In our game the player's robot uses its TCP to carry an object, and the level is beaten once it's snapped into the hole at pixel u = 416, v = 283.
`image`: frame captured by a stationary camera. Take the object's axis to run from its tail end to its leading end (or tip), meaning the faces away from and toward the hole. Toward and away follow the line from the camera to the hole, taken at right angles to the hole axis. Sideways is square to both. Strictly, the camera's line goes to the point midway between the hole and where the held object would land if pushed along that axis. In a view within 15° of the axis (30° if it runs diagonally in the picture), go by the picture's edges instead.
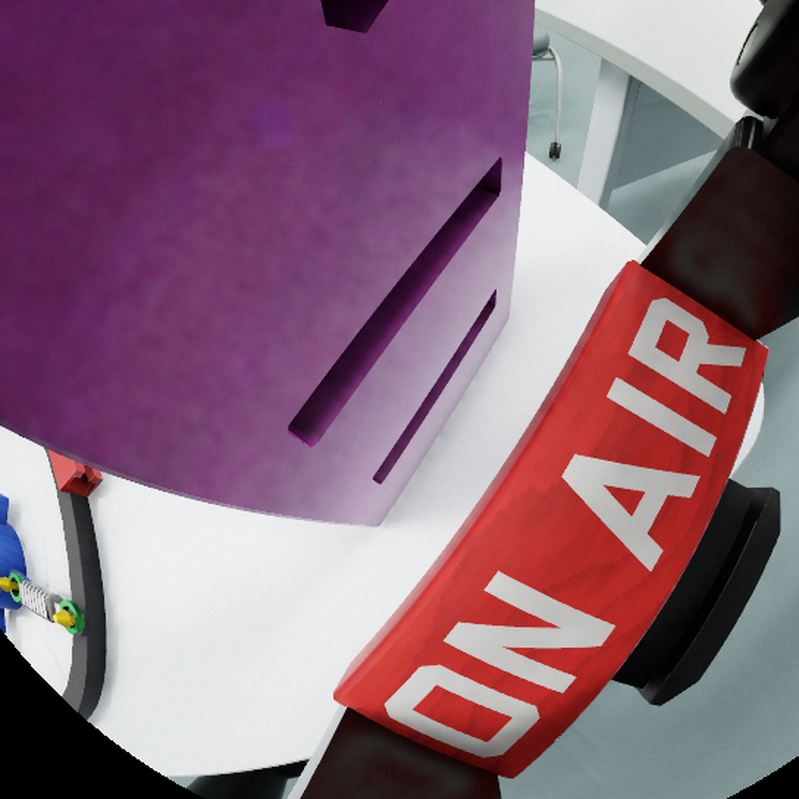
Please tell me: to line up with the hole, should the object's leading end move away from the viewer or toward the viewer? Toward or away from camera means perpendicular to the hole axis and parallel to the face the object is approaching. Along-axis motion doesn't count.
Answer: Away

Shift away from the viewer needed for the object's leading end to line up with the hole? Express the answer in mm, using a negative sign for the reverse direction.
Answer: +20

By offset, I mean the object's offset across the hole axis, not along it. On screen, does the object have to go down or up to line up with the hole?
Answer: Up

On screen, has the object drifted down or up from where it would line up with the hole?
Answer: Down

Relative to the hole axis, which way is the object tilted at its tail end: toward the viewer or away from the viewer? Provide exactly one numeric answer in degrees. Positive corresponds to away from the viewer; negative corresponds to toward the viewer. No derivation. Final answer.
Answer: +7

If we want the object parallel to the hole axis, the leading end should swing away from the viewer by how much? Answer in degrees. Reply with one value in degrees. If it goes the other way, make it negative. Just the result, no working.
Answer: +7

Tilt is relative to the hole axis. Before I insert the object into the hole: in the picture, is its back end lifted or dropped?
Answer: Dropped

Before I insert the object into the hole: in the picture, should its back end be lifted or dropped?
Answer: Lifted

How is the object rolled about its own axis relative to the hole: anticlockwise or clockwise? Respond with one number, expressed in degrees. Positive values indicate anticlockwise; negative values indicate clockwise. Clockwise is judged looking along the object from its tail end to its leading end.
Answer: +7

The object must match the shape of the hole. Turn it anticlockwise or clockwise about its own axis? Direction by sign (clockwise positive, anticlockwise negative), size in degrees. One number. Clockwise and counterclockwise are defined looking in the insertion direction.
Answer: +7
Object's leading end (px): (492, 487)
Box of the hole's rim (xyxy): [284, 154, 502, 449]
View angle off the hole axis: 66 degrees
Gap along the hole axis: 31 mm
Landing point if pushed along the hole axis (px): (306, 373)
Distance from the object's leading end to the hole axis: 30 mm
